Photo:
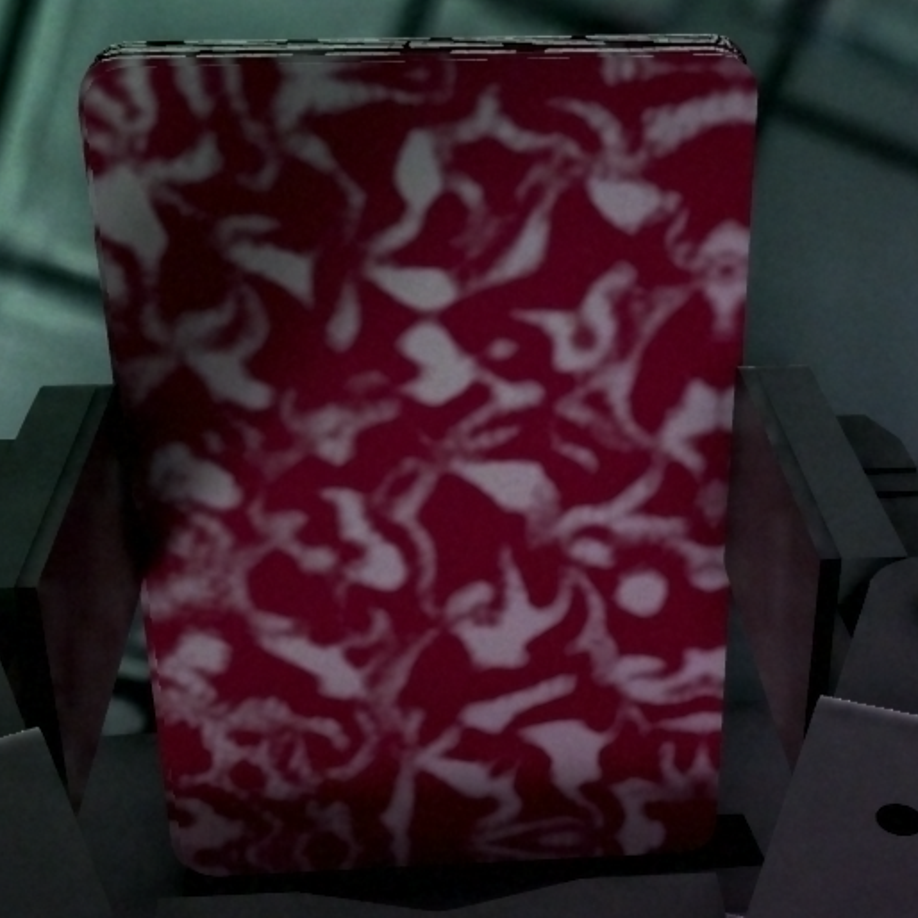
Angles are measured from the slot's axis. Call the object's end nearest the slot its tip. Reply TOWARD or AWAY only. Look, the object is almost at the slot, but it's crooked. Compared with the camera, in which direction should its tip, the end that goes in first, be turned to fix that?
TOWARD
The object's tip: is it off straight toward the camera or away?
Away, by 3°.
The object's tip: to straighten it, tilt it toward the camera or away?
Toward, by 3°.
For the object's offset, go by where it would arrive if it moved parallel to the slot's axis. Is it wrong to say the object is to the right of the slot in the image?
Yes
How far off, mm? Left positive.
3 mm
